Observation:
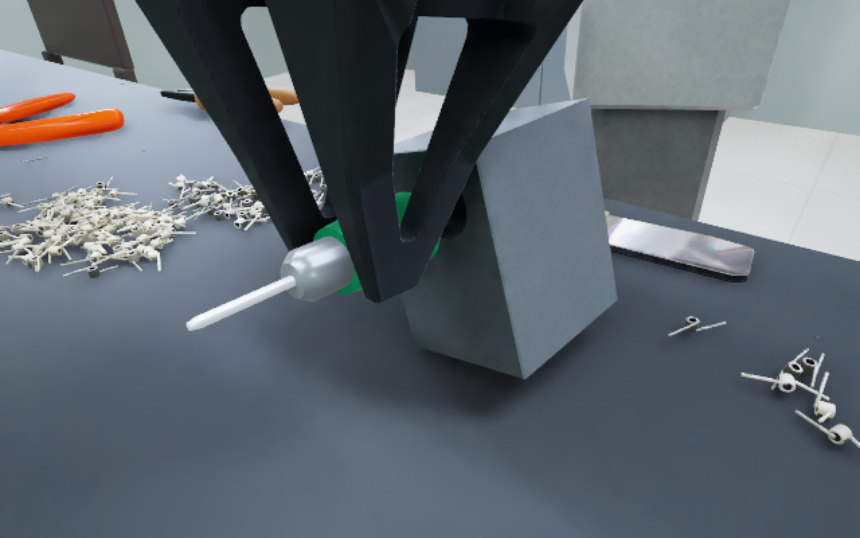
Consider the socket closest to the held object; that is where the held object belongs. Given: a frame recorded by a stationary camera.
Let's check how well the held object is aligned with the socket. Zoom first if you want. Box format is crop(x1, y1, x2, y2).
crop(170, 40, 520, 390)
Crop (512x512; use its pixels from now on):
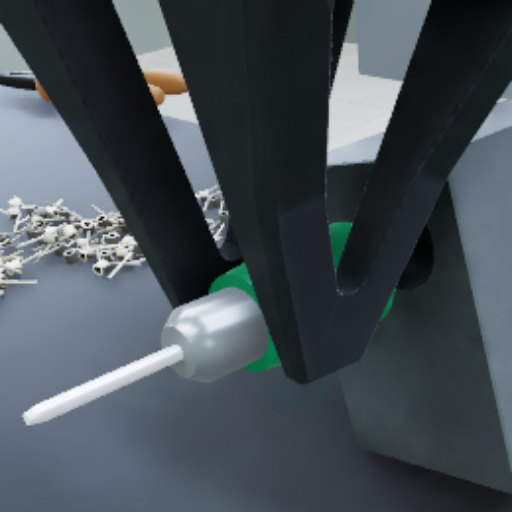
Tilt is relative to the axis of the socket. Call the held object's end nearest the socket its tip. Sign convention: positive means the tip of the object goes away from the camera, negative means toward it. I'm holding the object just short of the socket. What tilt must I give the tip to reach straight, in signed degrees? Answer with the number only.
-7
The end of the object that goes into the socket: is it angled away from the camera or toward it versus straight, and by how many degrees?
Away from the camera, 7°
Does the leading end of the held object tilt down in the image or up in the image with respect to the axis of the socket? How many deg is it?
2 deg down
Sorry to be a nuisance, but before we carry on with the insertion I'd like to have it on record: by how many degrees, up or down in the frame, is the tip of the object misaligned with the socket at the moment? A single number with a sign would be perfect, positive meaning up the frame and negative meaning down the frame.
-2°
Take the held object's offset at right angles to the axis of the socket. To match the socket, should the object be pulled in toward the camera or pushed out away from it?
Pulled in
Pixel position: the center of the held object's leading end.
[358, 272]
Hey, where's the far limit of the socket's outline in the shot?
[364, 255]
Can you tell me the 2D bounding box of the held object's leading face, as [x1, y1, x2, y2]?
[319, 219, 399, 322]
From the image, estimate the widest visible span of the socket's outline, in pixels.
108
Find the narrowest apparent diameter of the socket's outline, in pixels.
69
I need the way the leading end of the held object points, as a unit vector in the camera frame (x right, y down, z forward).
[0.64, -0.35, 0.68]
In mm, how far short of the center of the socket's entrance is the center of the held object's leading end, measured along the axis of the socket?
9 mm
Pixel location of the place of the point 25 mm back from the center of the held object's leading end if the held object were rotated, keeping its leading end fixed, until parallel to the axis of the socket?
[244, 328]
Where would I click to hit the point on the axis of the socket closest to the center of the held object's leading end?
[356, 258]
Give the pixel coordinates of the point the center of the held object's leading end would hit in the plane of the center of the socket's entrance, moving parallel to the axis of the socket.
[394, 254]
